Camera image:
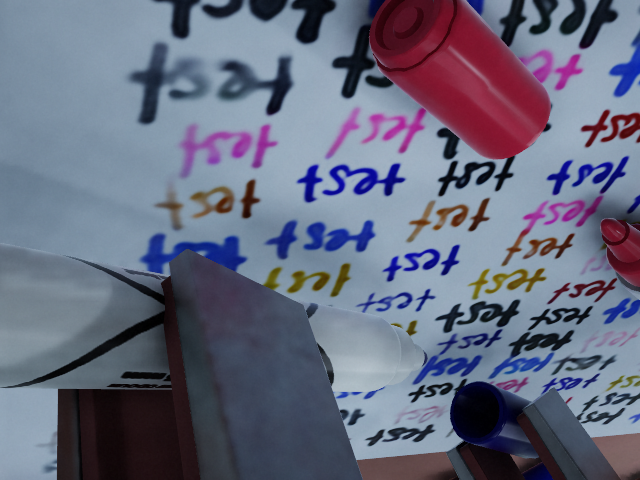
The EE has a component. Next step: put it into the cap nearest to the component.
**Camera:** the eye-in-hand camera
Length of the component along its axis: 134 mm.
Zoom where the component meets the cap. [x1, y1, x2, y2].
[310, 250, 540, 480]
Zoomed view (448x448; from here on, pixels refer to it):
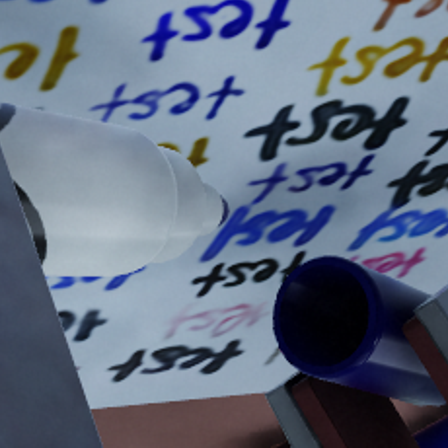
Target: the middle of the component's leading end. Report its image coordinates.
[224, 211]
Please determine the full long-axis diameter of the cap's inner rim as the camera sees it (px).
102
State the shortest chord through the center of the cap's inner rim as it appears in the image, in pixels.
89
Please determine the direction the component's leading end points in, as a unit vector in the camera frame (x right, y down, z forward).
[0.55, 0.17, 0.82]
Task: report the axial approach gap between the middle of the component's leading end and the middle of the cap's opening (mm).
30.5
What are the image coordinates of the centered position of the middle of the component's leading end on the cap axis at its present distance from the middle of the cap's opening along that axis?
[196, 270]
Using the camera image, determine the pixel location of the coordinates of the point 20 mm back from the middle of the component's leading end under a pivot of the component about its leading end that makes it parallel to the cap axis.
[126, 171]
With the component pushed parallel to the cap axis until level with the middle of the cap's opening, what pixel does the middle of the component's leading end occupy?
[348, 262]
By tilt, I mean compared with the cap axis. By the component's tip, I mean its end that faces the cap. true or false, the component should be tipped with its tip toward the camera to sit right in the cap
true
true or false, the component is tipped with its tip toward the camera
false
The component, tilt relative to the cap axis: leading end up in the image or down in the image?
Up
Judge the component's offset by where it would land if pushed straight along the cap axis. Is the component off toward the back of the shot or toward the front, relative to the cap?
Toward the front
